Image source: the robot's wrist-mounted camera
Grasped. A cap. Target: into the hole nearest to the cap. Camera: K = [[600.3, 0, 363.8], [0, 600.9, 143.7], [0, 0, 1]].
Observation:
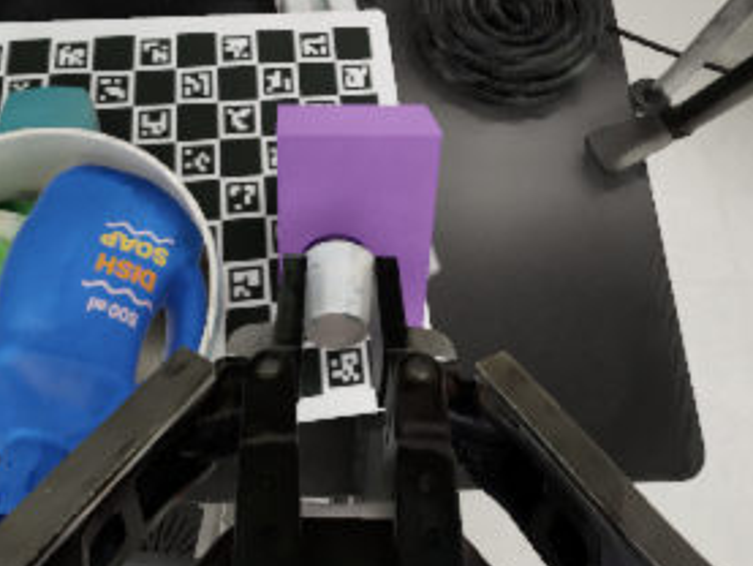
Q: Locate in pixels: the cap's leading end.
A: (337, 266)
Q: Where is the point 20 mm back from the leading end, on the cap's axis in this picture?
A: (336, 320)
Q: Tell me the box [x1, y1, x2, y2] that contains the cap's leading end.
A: [299, 239, 376, 290]
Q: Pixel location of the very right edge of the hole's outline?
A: (372, 261)
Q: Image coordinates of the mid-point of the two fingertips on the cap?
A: (339, 277)
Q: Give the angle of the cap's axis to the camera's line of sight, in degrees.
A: 50°
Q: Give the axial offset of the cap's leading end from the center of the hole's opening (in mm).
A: 21 mm
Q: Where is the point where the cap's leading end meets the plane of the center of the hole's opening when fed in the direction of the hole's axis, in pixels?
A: (333, 230)
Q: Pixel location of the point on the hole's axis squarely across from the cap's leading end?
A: (339, 304)
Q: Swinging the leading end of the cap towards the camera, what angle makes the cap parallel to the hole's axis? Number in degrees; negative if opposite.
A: -15
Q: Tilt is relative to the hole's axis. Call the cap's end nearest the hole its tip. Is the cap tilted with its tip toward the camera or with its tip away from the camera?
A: It's tilted 15° with its tip toward the camera.
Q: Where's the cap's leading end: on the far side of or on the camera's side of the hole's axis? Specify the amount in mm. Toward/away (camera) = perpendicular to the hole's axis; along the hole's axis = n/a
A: Camera's side, 15 mm
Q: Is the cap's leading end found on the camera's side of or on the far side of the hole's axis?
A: Camera's side
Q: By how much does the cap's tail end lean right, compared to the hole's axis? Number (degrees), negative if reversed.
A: -6
